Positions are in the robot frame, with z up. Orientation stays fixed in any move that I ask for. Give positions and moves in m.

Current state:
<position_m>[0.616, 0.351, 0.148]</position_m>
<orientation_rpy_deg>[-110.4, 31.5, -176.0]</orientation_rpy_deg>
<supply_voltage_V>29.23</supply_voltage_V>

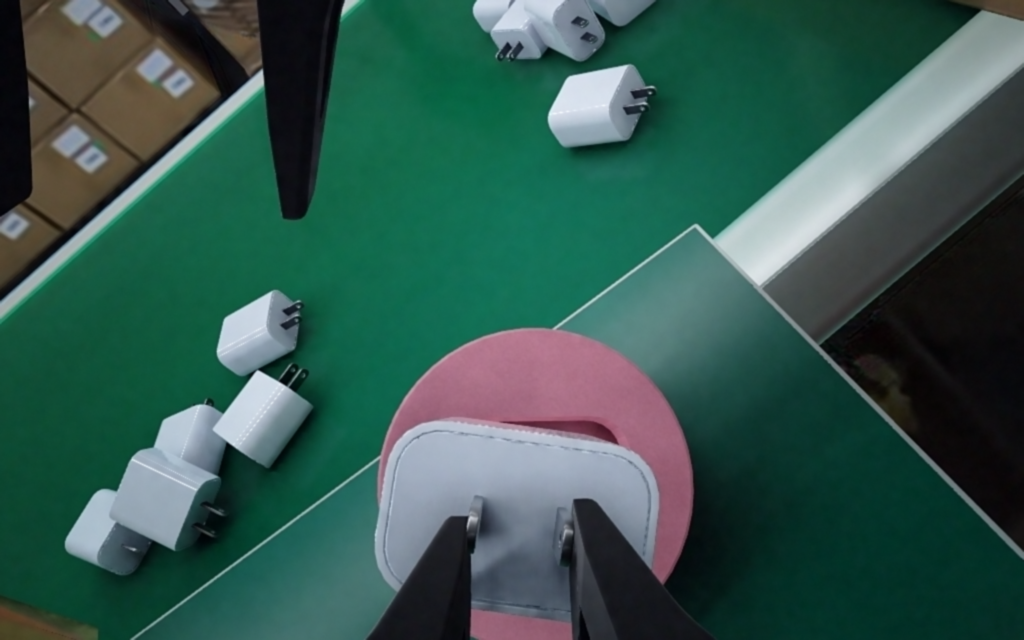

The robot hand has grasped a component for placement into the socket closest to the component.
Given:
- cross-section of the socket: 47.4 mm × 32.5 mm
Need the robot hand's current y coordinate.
0.351
